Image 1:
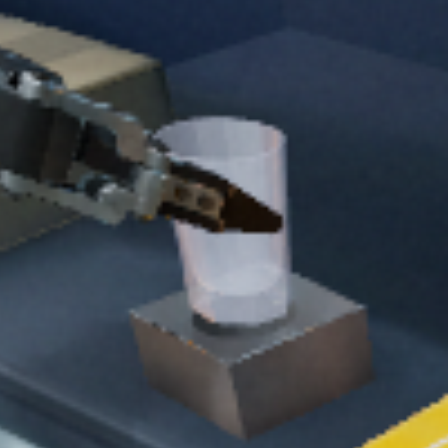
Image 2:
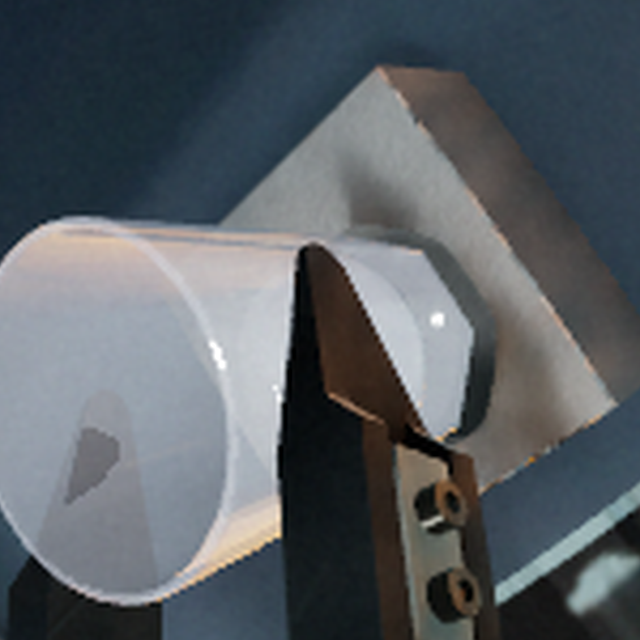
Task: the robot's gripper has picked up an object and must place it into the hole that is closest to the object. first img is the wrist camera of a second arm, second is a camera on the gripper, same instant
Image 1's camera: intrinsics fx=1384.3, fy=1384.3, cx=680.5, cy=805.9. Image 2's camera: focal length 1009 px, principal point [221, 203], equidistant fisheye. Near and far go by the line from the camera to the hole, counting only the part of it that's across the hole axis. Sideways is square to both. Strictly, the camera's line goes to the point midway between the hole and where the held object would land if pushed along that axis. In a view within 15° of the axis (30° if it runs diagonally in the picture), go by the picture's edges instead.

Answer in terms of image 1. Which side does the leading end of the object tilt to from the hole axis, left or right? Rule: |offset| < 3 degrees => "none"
Left
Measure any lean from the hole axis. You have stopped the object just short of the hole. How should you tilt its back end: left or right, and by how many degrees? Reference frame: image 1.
Left, 4°
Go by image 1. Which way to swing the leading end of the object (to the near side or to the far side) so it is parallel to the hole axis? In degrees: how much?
Far side, 1 degree
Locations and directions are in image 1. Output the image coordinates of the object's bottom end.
[243, 306]
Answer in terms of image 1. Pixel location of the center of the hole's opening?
[244, 314]
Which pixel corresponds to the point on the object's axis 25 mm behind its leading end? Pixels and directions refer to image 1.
[235, 249]
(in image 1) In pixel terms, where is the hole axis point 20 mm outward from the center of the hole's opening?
[235, 269]
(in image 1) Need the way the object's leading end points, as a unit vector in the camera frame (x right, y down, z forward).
[-0.08, 0.73, 0.68]
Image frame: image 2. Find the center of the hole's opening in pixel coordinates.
[384, 348]
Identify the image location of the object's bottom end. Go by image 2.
[375, 351]
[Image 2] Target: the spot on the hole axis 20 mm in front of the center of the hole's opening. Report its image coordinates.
[323, 370]
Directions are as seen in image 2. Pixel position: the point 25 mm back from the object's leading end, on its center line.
[292, 370]
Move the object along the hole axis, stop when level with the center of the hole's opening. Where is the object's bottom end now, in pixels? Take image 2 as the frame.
[385, 347]
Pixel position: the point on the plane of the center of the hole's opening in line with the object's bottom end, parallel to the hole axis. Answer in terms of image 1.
[245, 314]
